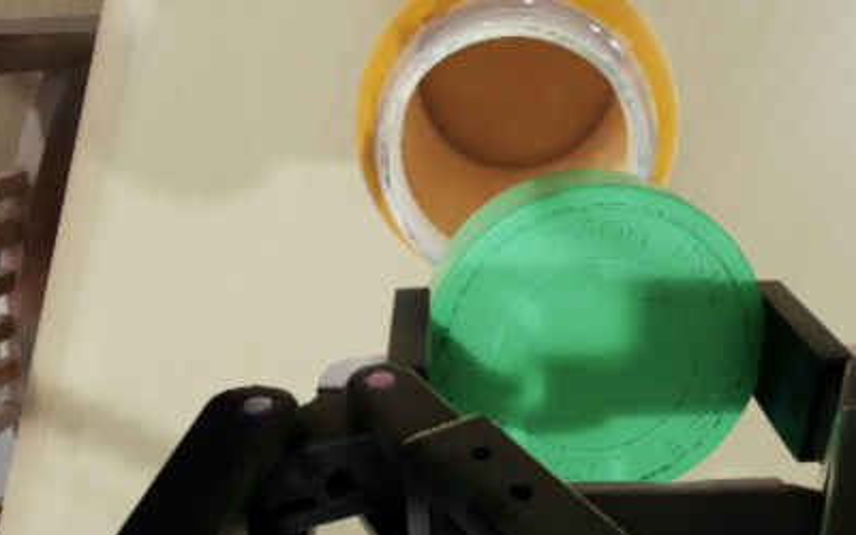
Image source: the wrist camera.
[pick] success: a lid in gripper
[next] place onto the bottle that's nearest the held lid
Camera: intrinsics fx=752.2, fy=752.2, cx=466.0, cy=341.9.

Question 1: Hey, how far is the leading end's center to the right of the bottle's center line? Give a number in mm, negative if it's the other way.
11.3
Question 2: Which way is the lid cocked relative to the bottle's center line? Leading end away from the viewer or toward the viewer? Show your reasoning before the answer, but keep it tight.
Leading end at x=578, y=327
10 mm back along its center line: x=588, y=344
If it were straight, that would be at x=582, y=348
The difference has a component of 2.8 px toward the viewer
At about 4.22 px/mm, that's 2.8 / 4.22 = 0.7 mm
Its back end leans asin(0.7 / 10) = 4° that way, so its leading end points away from the viewer
Answer: Away
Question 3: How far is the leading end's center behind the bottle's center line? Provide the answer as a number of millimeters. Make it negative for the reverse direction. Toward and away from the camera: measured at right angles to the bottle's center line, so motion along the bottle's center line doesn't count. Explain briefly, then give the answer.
Leading end at x=578, y=327, bottle at x=512, y=170
Gap along the axis ≈ 21.0 mm
Pushed straight on, it lands at x=572, y=291
Its miss has a component of 127.3 px away from the viewer
Scale that way ≈ 3.99 px/mm
Offset = 127.3 / 3.99 = 31.9 mm
Answer: 31.9
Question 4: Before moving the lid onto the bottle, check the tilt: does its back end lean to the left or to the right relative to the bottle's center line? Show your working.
Leading end at x=578, y=327
10 mm back along its center line: x=588, y=344
If it were straight, that would be at x=582, y=348
The difference has a component of 5.9 px to the right
At about 4.79 px/mm, that's 5.9 / 4.79 = 1.2 mm
Its back end leans asin(1.2 / 10) = 7° that way, so its leading end points to the left
Answer: Right
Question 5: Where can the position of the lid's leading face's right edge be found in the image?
x=734, y=304
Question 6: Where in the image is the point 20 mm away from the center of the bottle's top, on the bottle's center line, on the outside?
x=511, y=193
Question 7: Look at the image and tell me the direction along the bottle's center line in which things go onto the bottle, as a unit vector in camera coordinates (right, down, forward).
[0.06, -0.44, 0.89]
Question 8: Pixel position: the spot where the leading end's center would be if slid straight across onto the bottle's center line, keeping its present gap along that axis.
x=511, y=194
